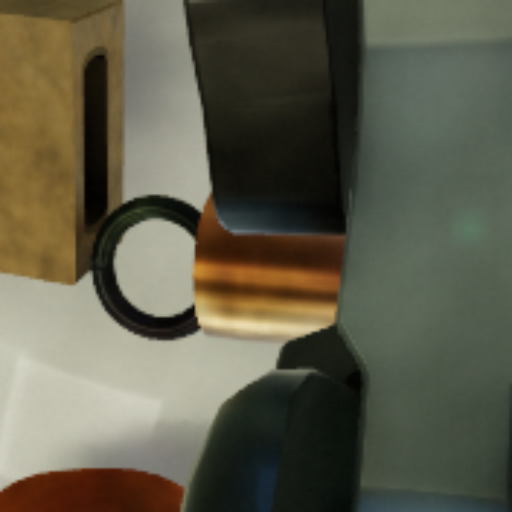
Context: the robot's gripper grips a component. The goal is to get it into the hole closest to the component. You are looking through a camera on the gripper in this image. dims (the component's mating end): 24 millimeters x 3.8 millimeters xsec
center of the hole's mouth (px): (95, 141)
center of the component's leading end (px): (91, 263)
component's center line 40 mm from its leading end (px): (328, 281)
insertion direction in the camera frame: [-0.94, -0.13, 0.31]
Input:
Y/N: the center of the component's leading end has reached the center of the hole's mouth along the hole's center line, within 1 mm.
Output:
yes
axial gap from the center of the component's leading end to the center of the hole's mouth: 0.9 mm
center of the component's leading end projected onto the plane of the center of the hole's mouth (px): (86, 262)
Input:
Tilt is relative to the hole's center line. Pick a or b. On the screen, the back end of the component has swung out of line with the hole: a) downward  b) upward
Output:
b
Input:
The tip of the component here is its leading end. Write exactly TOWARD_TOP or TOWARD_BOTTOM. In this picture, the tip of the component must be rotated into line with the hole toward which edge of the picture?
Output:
TOWARD_TOP
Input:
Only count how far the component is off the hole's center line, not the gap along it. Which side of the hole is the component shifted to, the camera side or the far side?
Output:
The far side, 4.4 mm.
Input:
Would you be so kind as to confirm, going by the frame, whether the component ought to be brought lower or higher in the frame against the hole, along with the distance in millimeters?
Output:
Higher, 19.8 mm
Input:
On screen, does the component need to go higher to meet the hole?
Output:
Yes
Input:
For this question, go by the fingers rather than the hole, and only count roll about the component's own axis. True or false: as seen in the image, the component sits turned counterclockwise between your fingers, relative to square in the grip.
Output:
False
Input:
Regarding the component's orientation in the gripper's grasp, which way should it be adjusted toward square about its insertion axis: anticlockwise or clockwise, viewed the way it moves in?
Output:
Anticlockwise
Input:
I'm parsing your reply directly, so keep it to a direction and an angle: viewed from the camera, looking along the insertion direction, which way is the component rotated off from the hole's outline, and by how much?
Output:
clockwise 11°
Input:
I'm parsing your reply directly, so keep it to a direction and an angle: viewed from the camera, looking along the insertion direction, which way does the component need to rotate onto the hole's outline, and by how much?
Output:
counterclockwise 11°
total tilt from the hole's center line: 5 degrees
